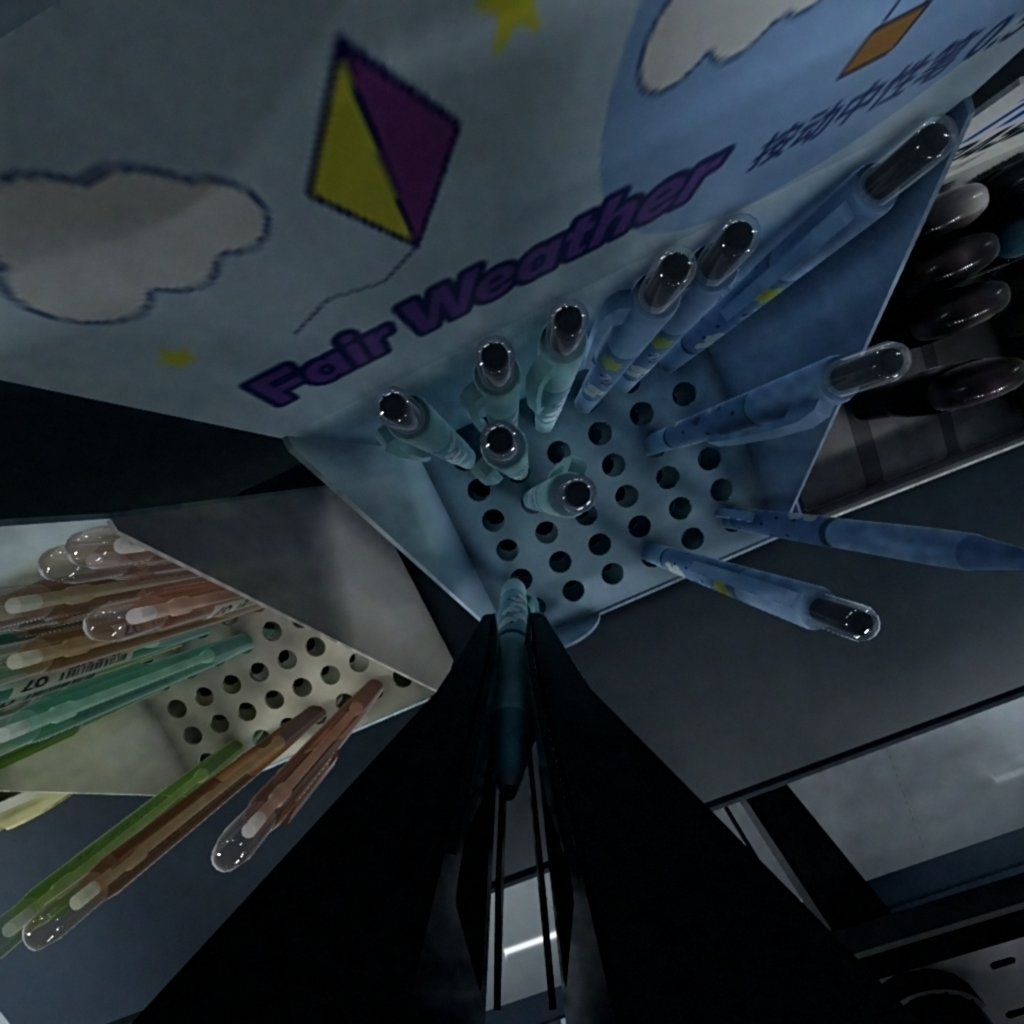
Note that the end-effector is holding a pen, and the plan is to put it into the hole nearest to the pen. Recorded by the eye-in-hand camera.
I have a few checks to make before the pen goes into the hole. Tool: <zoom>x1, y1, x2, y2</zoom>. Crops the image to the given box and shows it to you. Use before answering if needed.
<zoom>470, 530, 570, 630</zoom>
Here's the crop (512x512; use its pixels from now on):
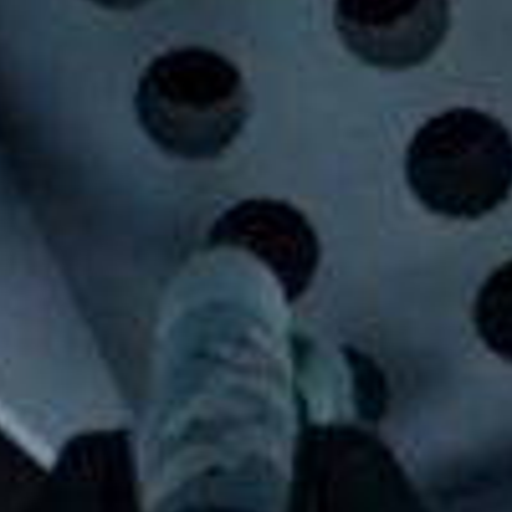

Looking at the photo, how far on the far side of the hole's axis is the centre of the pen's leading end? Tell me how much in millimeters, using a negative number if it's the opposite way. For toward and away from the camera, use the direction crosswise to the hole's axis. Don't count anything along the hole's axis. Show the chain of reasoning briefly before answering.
Leading end at [225, 281], hole at [263, 253]
Gap along the axis ≈ 2.2 mm
Pushed straight in, it lands at [225, 273]
Its miss has a component of 22.1 px to the far side
Scale that way ≈ 9.45 px/mm
Offset = 22.1 / 9.45 = 2.3 mm
So: 2.3

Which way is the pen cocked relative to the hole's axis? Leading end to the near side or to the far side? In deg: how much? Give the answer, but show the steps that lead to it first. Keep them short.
If it were straight, the pen would be seen about 20° from end-on
It's seen about 11° from end-on
Its rear end leans 20 - 11 = 9° to the near side, so its leading end points to the far side
So: 9° to the far side

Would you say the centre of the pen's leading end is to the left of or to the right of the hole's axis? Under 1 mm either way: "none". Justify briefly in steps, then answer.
Leading end at [225, 281], hole at [263, 253]
Gap along the axis ≈ 2.2 mm
Pushed straight in, it lands at [225, 273]
Its miss has a component of 36.5 px left
Scale that way ≈ 9.83 px/mm
Offset = 36.5 / 9.83 = 3.7 mm
So: Left
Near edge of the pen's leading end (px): [226, 239]
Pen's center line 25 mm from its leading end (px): [223, 338]
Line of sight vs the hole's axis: 19°
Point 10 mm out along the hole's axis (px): [262, 287]
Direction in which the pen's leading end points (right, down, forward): [0.01, 0.00, 1.00]
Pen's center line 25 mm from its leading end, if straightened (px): [219, 378]
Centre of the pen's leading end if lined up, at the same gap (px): [263, 260]
